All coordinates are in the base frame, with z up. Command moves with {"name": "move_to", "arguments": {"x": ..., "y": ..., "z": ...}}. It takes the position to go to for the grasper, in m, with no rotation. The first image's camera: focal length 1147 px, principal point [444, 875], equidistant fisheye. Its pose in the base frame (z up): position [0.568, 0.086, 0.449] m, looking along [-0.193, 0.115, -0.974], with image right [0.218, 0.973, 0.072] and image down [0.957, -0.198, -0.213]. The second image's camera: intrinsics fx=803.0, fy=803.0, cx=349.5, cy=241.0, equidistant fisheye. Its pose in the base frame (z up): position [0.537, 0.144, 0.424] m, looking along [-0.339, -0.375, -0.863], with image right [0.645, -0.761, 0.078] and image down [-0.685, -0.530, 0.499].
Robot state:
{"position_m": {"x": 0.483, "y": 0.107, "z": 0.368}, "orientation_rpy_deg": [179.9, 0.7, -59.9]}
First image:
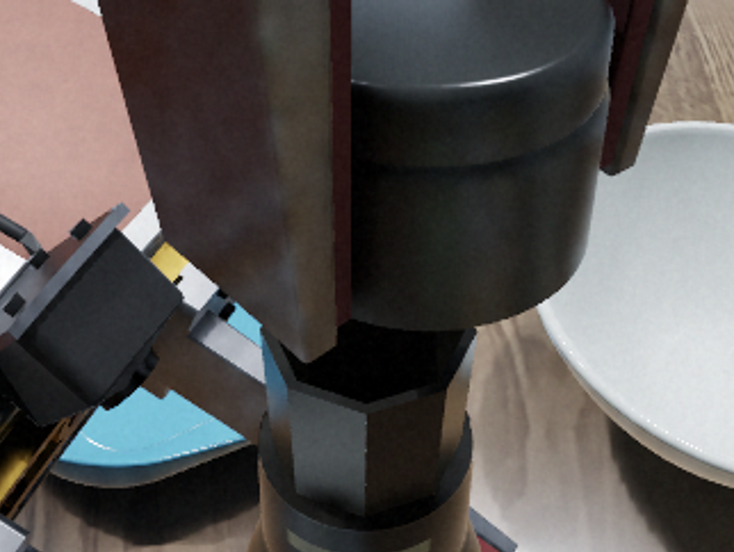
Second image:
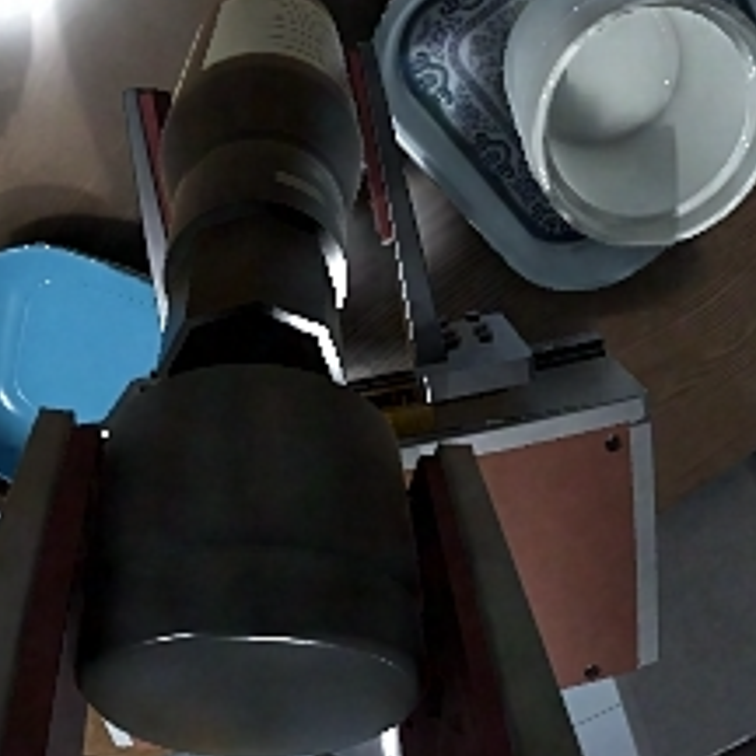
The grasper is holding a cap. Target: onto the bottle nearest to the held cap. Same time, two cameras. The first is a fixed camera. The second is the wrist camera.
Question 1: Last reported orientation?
[179.9, 0.7, -59.9]
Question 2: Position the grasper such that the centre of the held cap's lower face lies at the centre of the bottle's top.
{"name": "move_to", "arguments": {"x": 0.476, "y": 0.103, "z": 0.343}}
